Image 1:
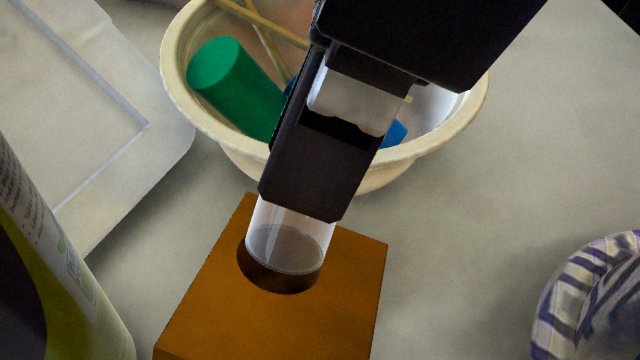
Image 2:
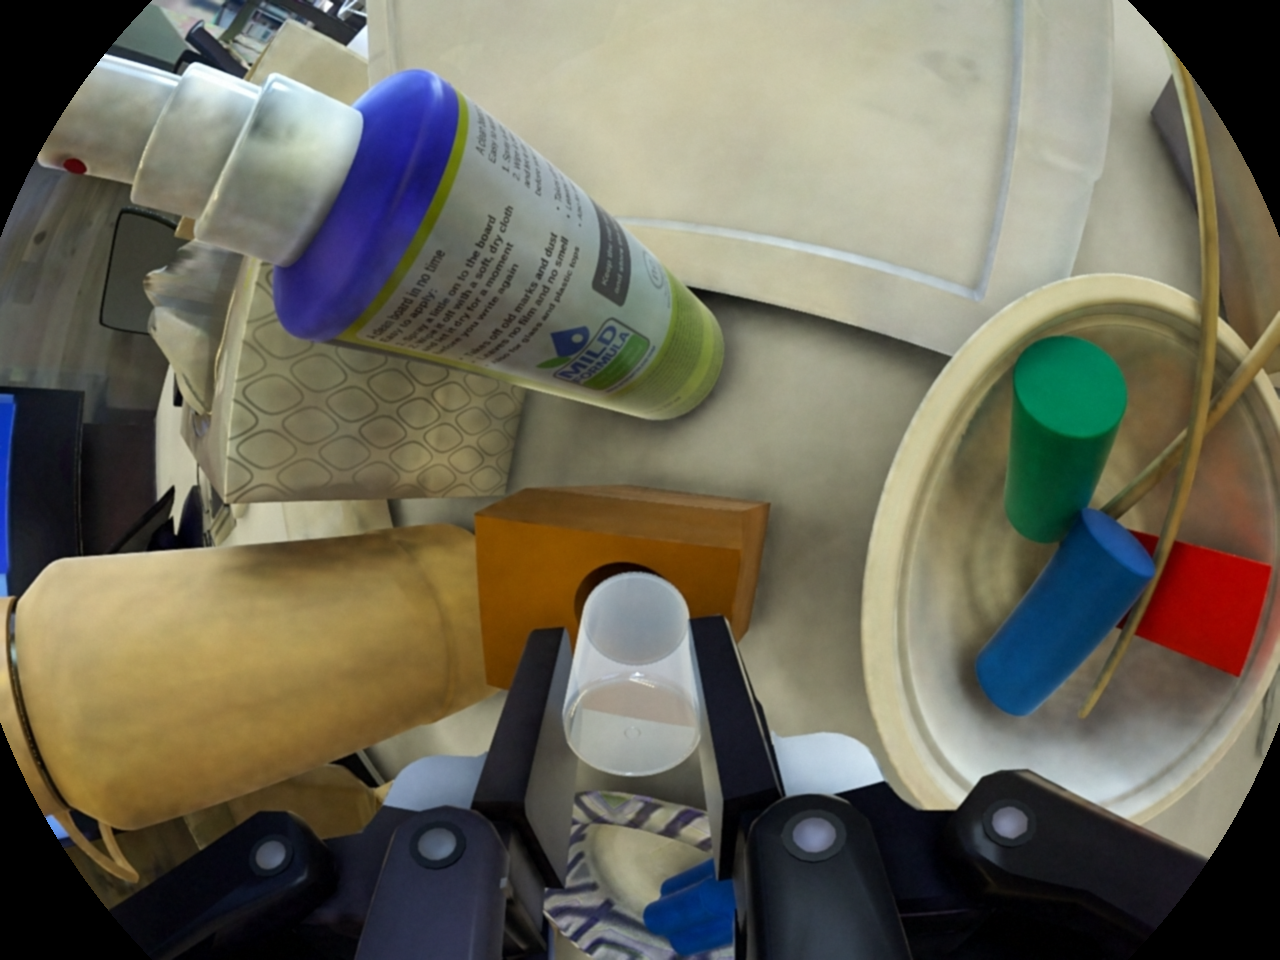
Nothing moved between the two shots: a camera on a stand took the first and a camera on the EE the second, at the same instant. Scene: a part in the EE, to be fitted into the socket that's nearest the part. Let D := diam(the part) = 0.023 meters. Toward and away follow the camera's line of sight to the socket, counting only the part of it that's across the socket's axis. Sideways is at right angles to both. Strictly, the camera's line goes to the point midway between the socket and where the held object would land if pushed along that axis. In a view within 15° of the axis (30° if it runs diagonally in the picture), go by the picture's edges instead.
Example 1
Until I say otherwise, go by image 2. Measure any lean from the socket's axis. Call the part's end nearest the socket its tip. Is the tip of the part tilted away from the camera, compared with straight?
Yes
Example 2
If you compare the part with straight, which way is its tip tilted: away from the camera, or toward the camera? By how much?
Away from the camera, 4.8 degrees
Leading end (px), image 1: (284, 247)
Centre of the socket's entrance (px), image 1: (279, 258)
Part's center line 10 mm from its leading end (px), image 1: (294, 219)
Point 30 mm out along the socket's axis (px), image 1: (307, 178)
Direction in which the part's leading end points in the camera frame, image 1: [-0.29, 0.85, 0.43]
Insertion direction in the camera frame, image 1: [-0.28, 0.75, 0.60]
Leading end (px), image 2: (635, 621)
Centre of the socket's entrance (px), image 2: (627, 613)
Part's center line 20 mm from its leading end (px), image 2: (634, 671)
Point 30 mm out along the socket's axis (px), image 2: (587, 692)
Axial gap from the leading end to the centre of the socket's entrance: 2.3 mm
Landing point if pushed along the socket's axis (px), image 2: (637, 616)
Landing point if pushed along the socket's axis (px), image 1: (283, 253)
